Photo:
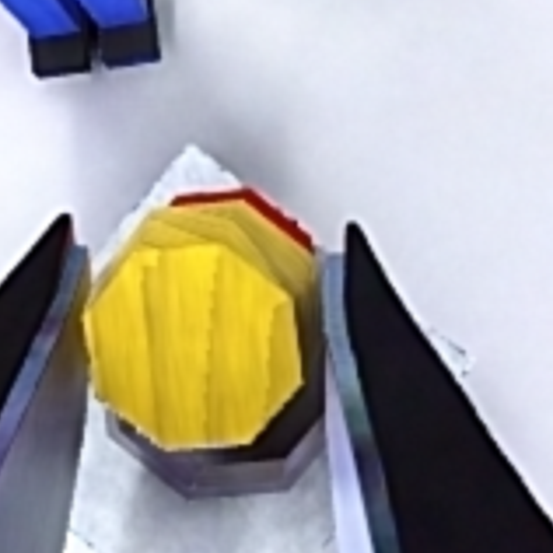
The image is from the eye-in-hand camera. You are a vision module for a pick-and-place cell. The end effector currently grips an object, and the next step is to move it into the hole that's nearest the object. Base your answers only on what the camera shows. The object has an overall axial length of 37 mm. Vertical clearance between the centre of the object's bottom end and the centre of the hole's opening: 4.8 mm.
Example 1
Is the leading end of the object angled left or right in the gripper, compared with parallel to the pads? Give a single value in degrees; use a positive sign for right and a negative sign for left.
0
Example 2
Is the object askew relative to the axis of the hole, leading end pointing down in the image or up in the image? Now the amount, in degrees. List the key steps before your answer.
Leading end at (226, 276)
30 mm back along its center line: (200, 332)
If it were straight, that would be at (201, 267)
The difference has a component of 64.6 px down in the image
At about 10.68 px/mm, that's 64.6 / 10.68 = 6.0 mm
Its tail end leans asin(6.0 / 30) = 12° that way, so its leading end points up in the image
Answer: 12 degrees up
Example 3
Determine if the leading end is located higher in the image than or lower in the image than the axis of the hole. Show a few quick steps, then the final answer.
Leading end at (226, 276), hole at (222, 379)
Gap along the axis ≈ 4.8 mm
Pushed straight in, it lands at (229, 277)
Its miss has a component of 101.6 px up in the image
Scale that way ≈ 7.95 px/mm
Offset = 101.6 / 7.95 = 12.8 mm
Answer: higher
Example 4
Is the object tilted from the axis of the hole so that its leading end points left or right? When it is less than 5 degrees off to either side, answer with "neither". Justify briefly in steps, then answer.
Leading end at (226, 276)
30 mm back along its center line: (200, 332)
If it were straight, that would be at (201, 267)
The difference has a component of 0.1 px left
At about 10.92 px/mm, that's 0.1 / 10.92 = 0.0 mm
Its tail end leans asin(0.0 / 30) = 0° that way
Answer: neither
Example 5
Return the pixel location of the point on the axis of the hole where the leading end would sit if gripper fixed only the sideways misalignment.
(219, 381)
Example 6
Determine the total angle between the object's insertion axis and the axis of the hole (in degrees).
12
